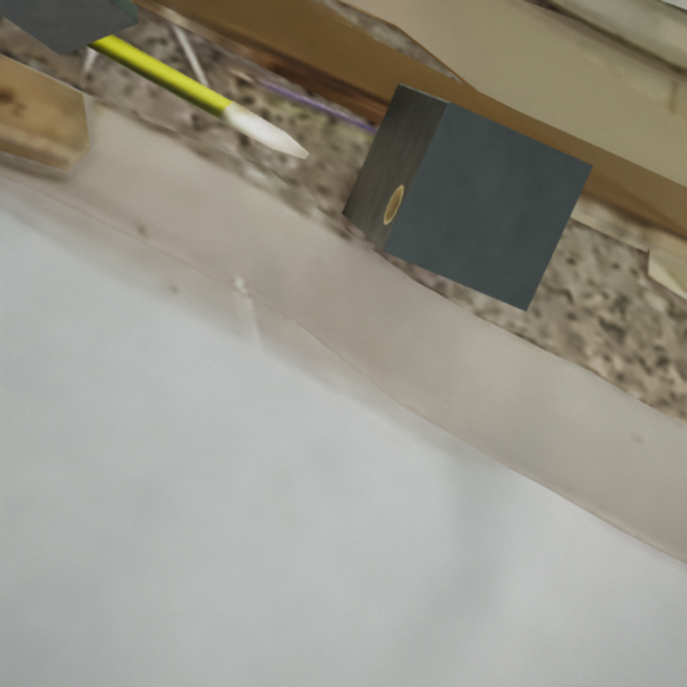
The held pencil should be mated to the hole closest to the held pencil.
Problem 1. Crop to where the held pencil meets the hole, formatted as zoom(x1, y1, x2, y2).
zoom(160, 0, 500, 340)
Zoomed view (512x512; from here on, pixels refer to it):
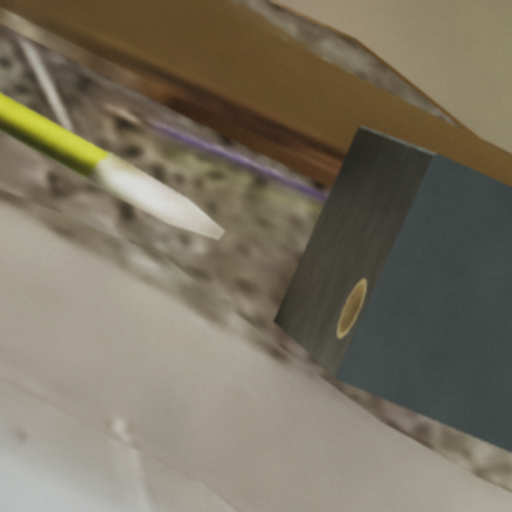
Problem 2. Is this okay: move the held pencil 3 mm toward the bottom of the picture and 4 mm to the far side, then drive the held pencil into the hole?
Not yet. Swing the held pencil's rear end 5.9° toward the bottom of the picture and 4.4° to the near side, pivoting on its leading end. Then make that move, and guide it straight in.
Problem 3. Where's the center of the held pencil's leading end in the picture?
(222, 235)
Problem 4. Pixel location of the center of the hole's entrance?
(351, 308)
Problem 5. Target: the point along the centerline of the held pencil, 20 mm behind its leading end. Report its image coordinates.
(118, 177)
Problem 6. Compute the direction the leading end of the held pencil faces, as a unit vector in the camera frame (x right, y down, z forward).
[0.87, 0.47, 0.17]
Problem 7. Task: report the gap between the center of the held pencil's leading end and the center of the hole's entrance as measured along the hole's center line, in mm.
27
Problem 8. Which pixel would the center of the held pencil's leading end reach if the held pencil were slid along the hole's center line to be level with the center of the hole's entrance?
(363, 295)
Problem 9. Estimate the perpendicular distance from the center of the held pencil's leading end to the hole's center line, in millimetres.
5
